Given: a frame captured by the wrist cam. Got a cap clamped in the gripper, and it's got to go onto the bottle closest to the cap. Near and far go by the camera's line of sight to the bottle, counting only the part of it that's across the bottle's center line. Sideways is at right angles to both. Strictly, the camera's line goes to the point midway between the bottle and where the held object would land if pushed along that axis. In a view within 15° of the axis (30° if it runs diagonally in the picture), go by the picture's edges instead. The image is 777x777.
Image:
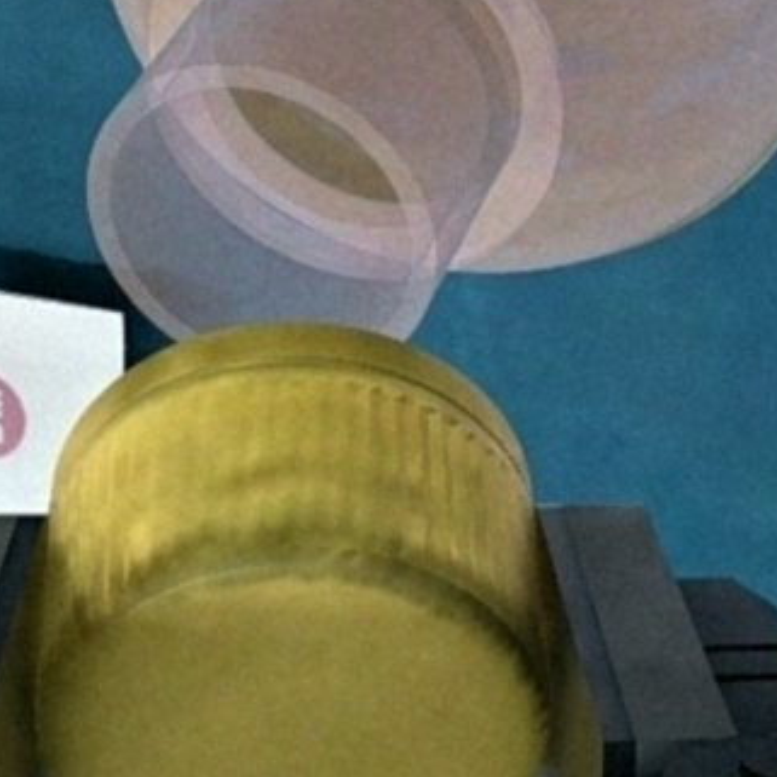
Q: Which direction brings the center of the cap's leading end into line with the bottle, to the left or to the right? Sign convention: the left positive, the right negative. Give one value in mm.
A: 12
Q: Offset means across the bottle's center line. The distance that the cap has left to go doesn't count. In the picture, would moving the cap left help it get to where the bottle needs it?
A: Yes
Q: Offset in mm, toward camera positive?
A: -4 mm
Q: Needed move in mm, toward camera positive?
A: 4 mm
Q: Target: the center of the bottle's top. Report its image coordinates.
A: (257, 230)
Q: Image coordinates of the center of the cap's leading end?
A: (292, 513)
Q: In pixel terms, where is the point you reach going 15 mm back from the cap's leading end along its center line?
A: (293, 681)
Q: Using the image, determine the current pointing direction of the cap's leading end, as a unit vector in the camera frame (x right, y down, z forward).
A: [-0.04, -0.62, 0.78]
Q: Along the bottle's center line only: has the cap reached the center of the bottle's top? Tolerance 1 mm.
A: no
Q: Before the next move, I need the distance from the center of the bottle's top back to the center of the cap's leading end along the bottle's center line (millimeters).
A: 18
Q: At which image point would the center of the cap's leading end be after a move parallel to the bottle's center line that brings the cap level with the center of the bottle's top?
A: (381, 354)
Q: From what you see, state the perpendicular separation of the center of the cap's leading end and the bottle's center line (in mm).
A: 12
